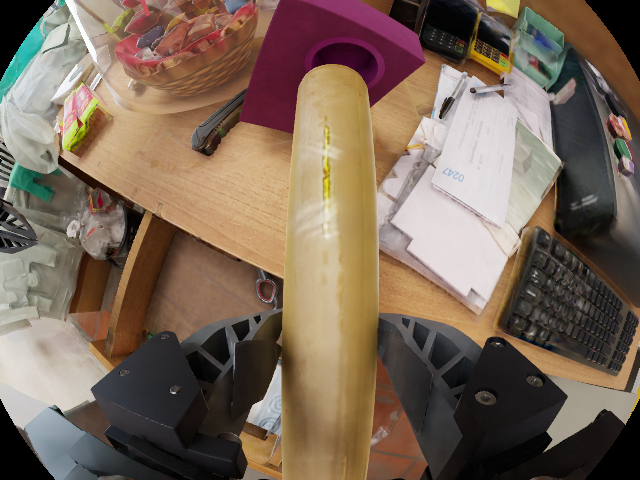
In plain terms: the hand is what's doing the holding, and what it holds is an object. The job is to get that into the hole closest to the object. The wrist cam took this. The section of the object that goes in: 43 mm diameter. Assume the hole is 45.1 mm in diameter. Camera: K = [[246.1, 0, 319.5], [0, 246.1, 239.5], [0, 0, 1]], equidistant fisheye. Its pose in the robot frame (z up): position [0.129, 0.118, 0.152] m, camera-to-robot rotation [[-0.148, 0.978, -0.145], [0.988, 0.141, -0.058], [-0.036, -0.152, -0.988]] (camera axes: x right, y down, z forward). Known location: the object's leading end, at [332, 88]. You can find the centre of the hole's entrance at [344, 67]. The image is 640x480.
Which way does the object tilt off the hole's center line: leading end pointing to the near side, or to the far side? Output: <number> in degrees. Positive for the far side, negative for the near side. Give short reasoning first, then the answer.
Leading end at [332, 88]
50 mm back along its center line: [332, 152]
If it were straight, that would be at [327, 154]
The difference has a component of 2.3 px to the near side
At about 0.89 px/mm, that's 2.3 / 0.89 = 2.6 mm
Its rear end leans asin(2.6 / 50) = 3° that way, so its leading end points to the far side
Answer: 3

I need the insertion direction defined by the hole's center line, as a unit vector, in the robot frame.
[-1.00, -0.07, 0.00]

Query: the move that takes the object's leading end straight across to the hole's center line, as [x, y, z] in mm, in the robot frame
[-0.5, 6.8, -0.4]

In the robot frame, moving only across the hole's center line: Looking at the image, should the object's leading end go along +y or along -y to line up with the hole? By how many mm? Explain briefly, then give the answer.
Move right ≈ 6.8 mm, along [-0.07, 1.00, -0.01]
Move to the far side ≈ 0.3 mm, along [0.00, -0.01, -1.00]
y: 6.8 × 1.0 + 0.3 × -0.01 = 6.8 mm
Answer: 6.8 mm +y

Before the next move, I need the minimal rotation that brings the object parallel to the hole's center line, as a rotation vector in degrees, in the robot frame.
[0, 3, -3]
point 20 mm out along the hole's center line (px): [343, 87]
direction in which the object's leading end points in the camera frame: [0.03, -0.98, 0.20]
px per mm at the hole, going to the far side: 1.0
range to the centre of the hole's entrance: 18.1 cm
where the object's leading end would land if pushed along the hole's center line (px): [334, 66]
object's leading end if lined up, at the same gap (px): [343, 89]
